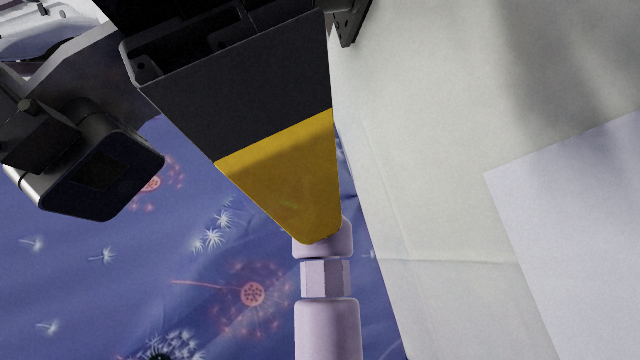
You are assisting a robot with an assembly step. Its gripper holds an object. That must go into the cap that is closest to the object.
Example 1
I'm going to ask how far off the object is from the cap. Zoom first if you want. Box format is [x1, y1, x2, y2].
[240, 200, 400, 360]
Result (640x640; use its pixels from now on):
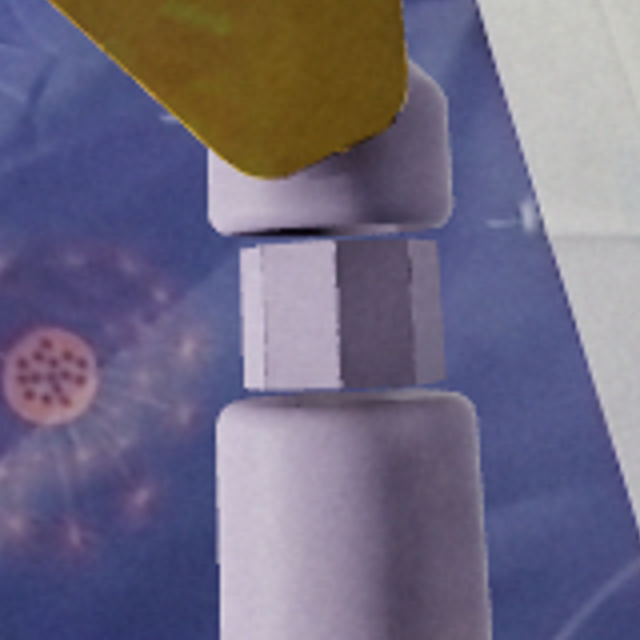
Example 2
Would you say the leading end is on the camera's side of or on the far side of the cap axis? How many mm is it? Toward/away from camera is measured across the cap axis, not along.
Hard to tell from this view: probably between 28.0 mm to the camera's side and 1.0 mm to the far side. I'd look again from closer, or from another side.
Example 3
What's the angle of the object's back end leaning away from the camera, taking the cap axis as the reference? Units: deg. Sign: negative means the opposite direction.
-0.9
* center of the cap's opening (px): (332, 230)
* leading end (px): (338, 245)
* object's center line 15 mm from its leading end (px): (346, 431)
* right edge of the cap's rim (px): (436, 226)
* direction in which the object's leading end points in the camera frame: [-0.04, -0.96, 0.29]
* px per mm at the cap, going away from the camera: 0.6
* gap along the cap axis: 1.4 mm
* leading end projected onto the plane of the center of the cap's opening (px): (338, 229)
